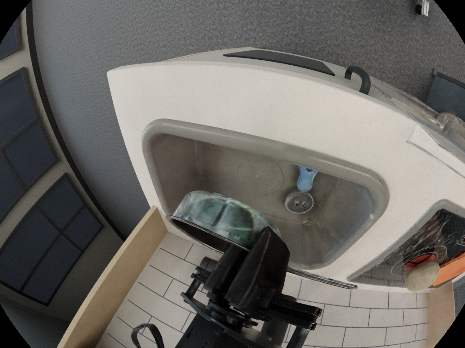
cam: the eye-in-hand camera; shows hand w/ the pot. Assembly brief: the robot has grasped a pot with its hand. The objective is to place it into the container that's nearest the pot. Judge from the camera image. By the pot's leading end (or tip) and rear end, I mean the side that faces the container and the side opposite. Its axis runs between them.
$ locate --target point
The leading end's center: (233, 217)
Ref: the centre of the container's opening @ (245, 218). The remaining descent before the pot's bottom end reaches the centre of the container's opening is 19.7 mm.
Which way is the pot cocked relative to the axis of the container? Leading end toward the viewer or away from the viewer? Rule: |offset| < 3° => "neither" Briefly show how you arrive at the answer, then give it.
Leading end at (233, 217)
20 mm back along its center line: (223, 237)
If it were straight, that would be at (224, 236)
The difference has a component of 2.8 px away from the viewer
At about 0.52 px/mm, that's 2.8 / 0.52 = 5.4 mm
Its rear end leans asin(5.4 / 20) = 16° that way, so its leading end points toward the viewer
So: Toward
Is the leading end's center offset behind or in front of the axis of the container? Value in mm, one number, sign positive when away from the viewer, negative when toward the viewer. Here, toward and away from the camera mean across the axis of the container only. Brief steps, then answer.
Leading end at (233, 217), container at (245, 218)
Gap along the axis ≈ 19.7 mm
Pushed straight in, it lands at (240, 201)
Its miss has a component of 13.9 px toward the viewer
Scale that way ≈ 0.59 px/mm
Offset = 13.9 / 0.59 = 23.6 mm
So: -23.6
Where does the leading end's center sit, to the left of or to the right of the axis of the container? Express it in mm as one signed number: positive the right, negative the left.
-11.0
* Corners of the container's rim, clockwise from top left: (140, 126), (390, 194), (314, 271), (171, 222)
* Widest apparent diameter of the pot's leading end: 98 px
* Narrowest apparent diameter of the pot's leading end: 29 px
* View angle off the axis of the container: 56°
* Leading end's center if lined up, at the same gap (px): (239, 233)
